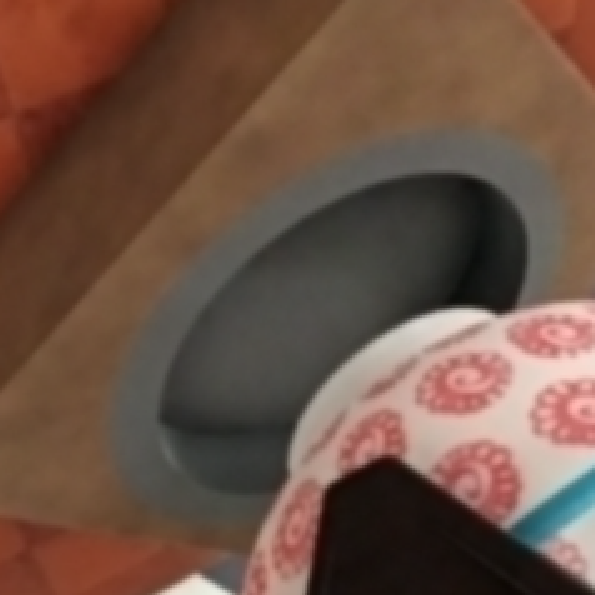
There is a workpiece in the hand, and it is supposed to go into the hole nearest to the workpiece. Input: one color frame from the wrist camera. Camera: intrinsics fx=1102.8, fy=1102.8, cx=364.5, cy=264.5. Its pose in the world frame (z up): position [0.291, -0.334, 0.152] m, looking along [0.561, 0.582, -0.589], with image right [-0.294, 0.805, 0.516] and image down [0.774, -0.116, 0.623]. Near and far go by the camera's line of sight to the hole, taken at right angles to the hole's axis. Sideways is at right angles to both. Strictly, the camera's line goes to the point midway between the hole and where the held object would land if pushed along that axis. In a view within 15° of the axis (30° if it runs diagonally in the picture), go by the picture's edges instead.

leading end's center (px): (402, 404)
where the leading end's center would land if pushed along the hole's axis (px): (359, 349)
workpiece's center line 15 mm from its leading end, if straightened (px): (446, 461)
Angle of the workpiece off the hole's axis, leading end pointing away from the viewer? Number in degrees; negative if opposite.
0
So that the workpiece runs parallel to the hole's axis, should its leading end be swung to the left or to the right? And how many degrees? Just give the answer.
0°
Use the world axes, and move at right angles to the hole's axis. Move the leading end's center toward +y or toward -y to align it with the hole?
-y
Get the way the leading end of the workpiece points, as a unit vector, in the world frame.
[-0.01, 0.01, -1.00]
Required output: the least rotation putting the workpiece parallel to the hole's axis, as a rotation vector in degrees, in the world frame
[0, 0, 0]
